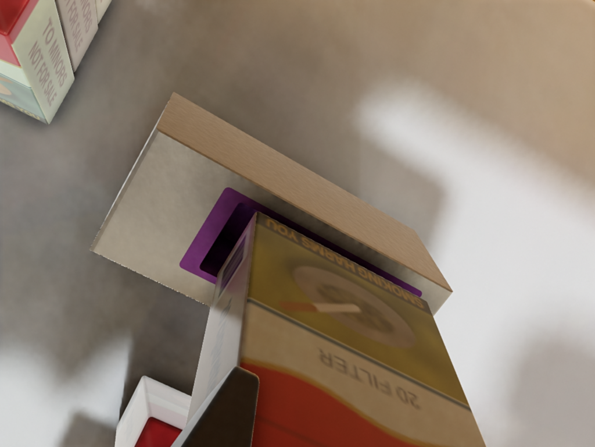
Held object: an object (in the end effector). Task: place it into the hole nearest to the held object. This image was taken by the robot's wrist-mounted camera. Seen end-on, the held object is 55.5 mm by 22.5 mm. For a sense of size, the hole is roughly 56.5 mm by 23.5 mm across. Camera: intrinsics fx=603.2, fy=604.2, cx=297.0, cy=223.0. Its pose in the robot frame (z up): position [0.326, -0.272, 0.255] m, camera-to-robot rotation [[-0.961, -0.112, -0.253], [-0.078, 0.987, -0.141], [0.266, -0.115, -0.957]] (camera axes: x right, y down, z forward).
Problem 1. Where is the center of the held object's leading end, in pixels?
(324, 287)

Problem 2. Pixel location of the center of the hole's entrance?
(304, 279)

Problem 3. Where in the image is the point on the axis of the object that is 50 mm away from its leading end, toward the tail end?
(338, 412)

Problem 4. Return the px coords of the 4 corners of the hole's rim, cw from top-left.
(239, 201), (405, 290), (361, 348), (197, 268)

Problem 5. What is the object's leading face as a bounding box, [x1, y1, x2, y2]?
[216, 208, 428, 357]

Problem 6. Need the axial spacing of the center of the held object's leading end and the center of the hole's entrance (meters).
0.0070 m

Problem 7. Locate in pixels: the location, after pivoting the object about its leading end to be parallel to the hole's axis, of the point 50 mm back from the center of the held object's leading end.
(354, 411)

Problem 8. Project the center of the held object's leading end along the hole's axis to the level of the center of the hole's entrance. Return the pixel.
(321, 275)

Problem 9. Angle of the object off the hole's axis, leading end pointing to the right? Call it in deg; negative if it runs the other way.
4

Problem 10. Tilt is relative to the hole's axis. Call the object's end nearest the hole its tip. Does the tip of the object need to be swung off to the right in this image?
No.

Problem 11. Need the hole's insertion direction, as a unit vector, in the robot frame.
[-0.10, -0.52, -0.85]

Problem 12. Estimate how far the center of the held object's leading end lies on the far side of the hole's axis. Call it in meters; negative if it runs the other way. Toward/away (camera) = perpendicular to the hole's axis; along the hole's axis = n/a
-0.0001

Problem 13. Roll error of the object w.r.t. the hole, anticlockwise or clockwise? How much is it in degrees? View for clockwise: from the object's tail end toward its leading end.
anticlockwise, 1°

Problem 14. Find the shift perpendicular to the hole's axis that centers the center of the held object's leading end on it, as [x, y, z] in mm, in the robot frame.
[4.5, 1.5, -1.5]

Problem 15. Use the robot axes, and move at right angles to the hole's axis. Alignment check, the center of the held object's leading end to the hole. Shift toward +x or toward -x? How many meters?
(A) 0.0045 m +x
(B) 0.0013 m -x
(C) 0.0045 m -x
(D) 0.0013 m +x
A
